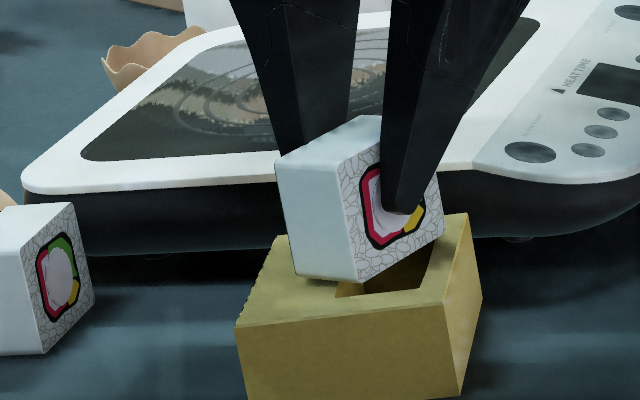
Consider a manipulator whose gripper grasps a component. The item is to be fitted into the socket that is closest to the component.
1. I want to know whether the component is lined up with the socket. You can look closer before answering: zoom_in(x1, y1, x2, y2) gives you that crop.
zoom_in(260, 80, 540, 360)
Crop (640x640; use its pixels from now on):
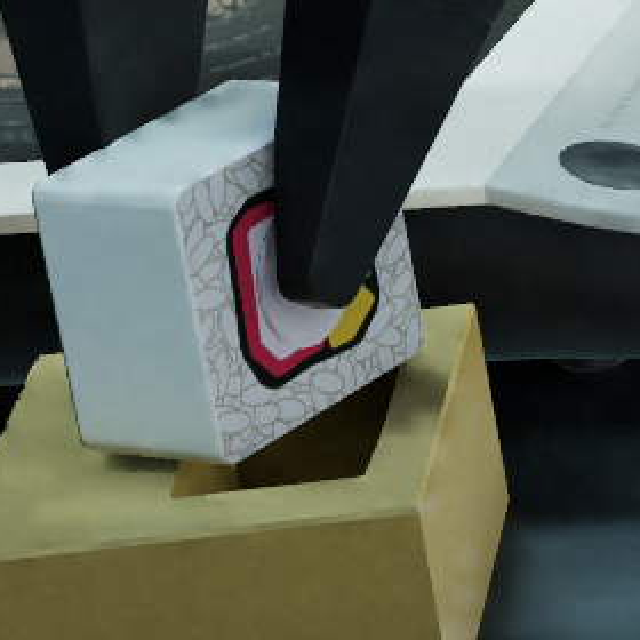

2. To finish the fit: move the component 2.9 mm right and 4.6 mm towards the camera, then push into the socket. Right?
Not yet. Turn the component 30° counterclockwise, as seen from its rear end. Then make that move, and push it straight in.

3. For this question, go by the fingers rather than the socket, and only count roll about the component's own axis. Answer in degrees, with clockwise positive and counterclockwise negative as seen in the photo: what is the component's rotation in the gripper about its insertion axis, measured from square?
+12°

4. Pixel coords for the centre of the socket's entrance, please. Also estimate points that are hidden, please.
(288, 422)

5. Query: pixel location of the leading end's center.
(257, 401)

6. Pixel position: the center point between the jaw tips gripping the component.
(234, 306)

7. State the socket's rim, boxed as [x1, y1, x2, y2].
[165, 349, 406, 499]

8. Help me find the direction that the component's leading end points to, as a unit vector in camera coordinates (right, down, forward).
[0.18, 0.94, 0.30]

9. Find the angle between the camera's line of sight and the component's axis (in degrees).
71°

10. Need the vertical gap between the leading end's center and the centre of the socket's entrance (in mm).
1.3 mm

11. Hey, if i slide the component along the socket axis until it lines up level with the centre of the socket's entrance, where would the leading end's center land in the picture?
(259, 413)
